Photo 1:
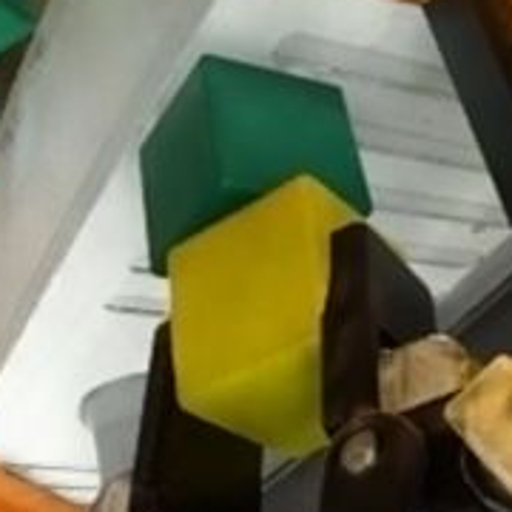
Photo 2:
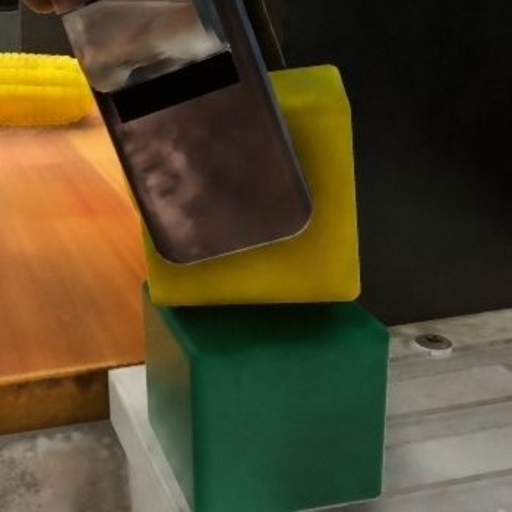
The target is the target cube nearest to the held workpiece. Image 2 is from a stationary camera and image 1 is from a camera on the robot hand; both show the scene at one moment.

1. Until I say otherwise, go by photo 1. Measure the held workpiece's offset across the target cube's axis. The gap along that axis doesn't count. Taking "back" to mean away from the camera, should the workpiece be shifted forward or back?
back

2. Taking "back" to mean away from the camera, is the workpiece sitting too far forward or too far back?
too far forward

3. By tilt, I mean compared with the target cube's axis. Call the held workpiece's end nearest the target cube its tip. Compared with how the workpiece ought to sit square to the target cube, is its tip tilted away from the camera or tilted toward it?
Away from the camera

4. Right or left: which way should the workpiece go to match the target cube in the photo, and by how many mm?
Left, 4.2 mm

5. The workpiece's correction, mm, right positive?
-4.2 mm

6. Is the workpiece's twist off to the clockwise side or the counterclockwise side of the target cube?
clockwise

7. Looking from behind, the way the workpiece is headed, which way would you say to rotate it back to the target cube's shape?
Counterclockwise.

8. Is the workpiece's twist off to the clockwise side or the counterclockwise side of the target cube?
clockwise

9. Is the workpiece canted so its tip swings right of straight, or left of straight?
Right

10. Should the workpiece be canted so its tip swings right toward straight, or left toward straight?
Left
